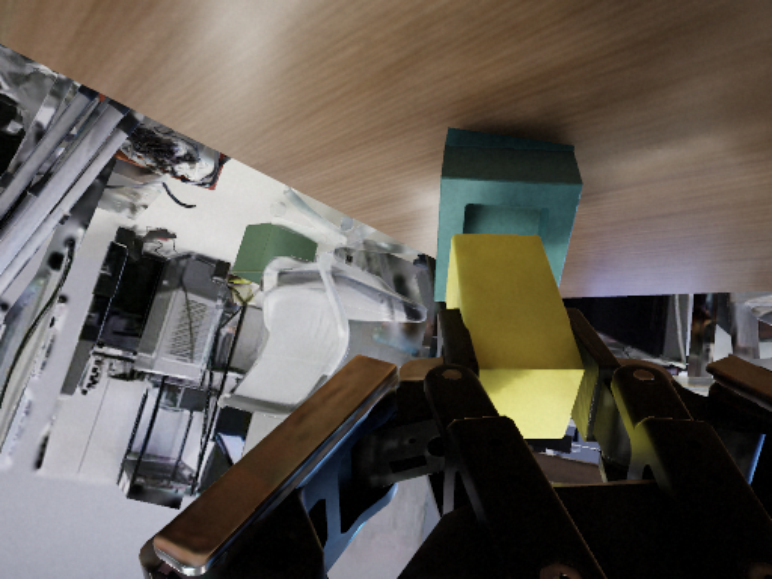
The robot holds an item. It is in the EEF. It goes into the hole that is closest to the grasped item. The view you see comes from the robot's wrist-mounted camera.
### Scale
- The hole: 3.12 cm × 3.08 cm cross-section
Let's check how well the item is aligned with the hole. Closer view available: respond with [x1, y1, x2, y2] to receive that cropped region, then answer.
[340, 170, 670, 500]
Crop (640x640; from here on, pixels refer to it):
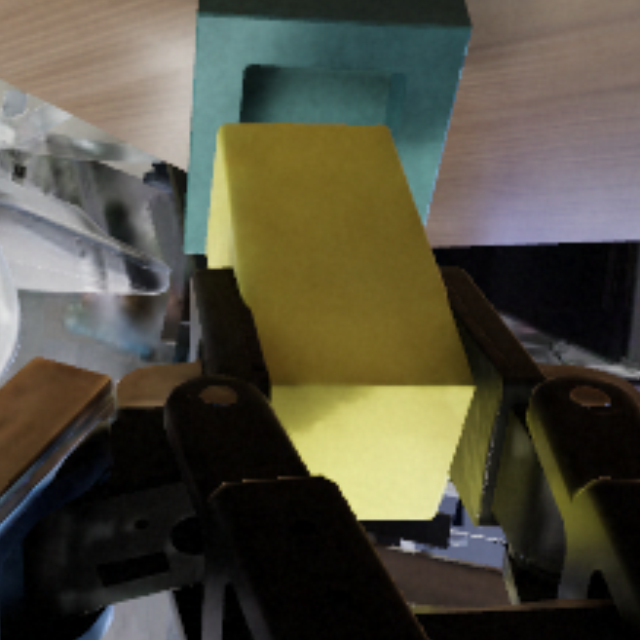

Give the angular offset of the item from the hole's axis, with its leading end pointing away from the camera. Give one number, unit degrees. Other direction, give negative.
-2

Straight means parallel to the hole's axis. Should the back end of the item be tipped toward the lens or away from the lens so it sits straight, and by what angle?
Toward the lens, 2°

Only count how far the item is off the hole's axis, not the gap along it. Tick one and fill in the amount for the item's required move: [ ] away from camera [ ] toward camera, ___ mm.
Away from camera, 5.7 mm

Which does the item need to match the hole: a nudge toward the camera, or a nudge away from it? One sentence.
It needs a nudge away from the camera.

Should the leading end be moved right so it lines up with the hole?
yes

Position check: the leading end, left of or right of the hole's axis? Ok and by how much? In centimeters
left, 0.46 cm

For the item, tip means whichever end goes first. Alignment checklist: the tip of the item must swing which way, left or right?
right

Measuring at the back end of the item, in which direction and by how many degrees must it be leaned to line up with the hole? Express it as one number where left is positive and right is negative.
+7°

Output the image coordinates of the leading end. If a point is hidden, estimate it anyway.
[293, 190]

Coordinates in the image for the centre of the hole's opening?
[316, 136]

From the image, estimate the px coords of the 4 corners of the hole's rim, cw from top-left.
[244, 63], [409, 73], [382, 203], [232, 193]

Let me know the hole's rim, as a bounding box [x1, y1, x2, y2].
[232, 63, 409, 203]

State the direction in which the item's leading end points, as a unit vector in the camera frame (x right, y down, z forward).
[0.00, -0.65, 0.76]

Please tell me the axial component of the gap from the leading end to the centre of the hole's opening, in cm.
2.52 cm

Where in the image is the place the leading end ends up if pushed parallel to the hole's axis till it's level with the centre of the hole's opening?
[291, 113]

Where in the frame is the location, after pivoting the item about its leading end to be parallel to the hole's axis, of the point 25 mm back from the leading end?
[295, 284]
